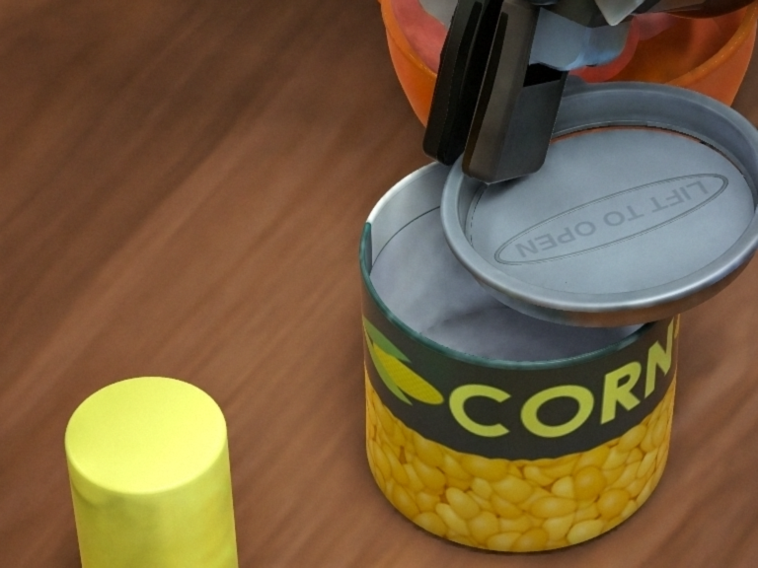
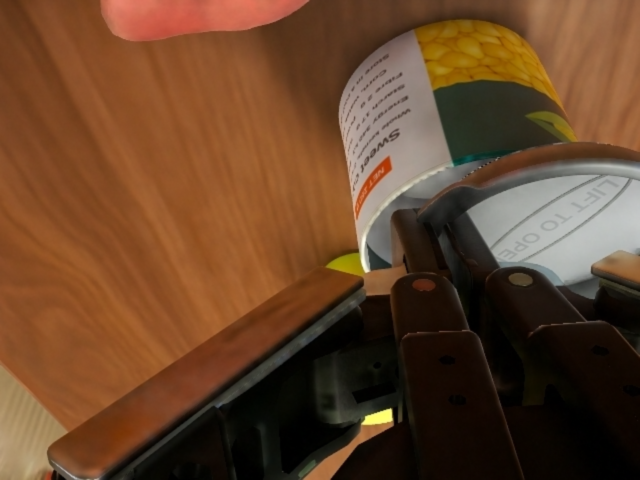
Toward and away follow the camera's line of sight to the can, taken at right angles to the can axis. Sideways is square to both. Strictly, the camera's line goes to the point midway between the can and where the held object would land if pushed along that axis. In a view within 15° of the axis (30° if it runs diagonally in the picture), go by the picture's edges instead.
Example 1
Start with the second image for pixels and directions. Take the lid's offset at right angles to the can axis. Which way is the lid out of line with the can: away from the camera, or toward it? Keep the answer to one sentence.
It is out of line toward the camera.

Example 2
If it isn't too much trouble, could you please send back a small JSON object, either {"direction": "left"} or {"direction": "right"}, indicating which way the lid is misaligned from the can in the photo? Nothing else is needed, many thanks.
{"direction": "right"}

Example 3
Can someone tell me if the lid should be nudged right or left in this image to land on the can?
It should be nudged left.

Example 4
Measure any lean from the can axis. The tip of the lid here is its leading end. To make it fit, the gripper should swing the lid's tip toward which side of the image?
Left

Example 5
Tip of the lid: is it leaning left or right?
Right.

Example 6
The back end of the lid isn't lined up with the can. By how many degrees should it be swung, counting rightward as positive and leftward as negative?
+7°
